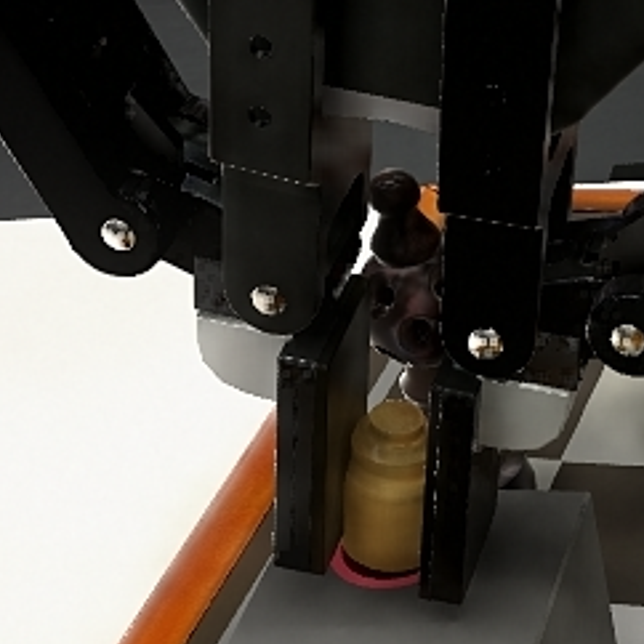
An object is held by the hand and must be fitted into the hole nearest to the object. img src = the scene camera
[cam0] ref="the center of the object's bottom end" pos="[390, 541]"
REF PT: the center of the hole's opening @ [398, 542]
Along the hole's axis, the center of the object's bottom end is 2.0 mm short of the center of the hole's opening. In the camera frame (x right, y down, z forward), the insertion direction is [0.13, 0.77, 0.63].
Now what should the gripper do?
Tilt the object's top 13° to the left and 7° away from the viewer, pivoting on its leading end. Move the object 0.0011 m to the right and 0.0020 m away from the viewer. Then guide it straight in.
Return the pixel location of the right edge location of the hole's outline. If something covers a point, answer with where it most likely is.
[454, 528]
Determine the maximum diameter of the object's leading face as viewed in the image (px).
99 px
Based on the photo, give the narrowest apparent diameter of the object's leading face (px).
66 px
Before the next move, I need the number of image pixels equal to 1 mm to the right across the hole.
6.8
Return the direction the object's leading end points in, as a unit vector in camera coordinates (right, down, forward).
[-0.11, 0.73, 0.67]
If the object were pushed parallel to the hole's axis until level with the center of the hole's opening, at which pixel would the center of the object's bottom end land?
[393, 551]
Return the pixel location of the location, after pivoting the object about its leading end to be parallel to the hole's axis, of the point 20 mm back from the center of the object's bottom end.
[361, 430]
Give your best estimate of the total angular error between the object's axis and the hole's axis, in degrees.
14°
